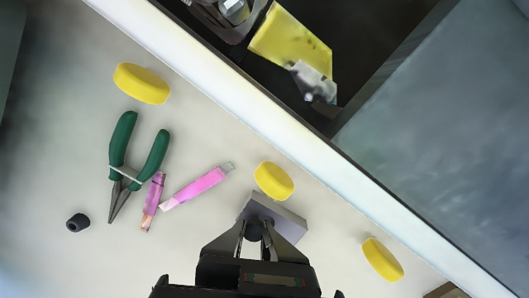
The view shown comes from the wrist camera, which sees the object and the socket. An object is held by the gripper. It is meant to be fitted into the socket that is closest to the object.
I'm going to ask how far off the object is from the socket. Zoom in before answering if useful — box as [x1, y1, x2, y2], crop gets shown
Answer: [200, 180, 300, 280]
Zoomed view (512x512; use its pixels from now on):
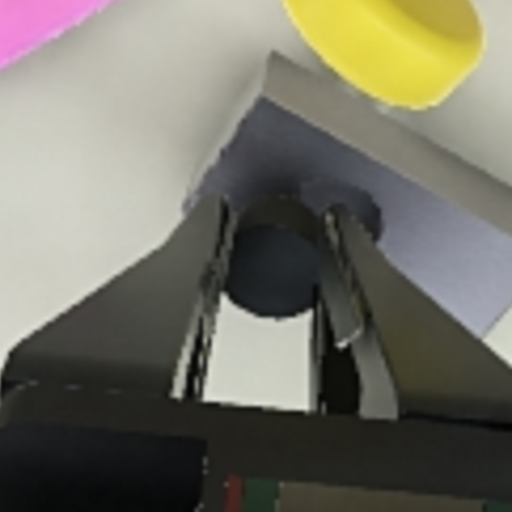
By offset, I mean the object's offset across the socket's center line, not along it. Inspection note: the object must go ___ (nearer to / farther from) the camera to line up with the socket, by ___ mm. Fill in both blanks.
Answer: Nearer to, 1.8 mm
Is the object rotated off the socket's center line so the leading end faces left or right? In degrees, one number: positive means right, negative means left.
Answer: 1
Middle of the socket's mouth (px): (330, 222)
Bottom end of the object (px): (280, 230)
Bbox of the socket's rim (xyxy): [278, 178, 383, 265]
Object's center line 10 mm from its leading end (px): (272, 266)
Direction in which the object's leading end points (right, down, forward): [0.10, -0.30, 0.95]
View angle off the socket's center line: 40 degrees
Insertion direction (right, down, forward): [0.09, -0.31, 0.95]
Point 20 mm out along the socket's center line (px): (321, 296)
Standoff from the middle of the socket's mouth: 2.8 mm
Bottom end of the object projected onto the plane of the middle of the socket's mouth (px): (282, 221)
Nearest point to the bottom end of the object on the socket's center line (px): (329, 232)
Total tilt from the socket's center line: 1 degree
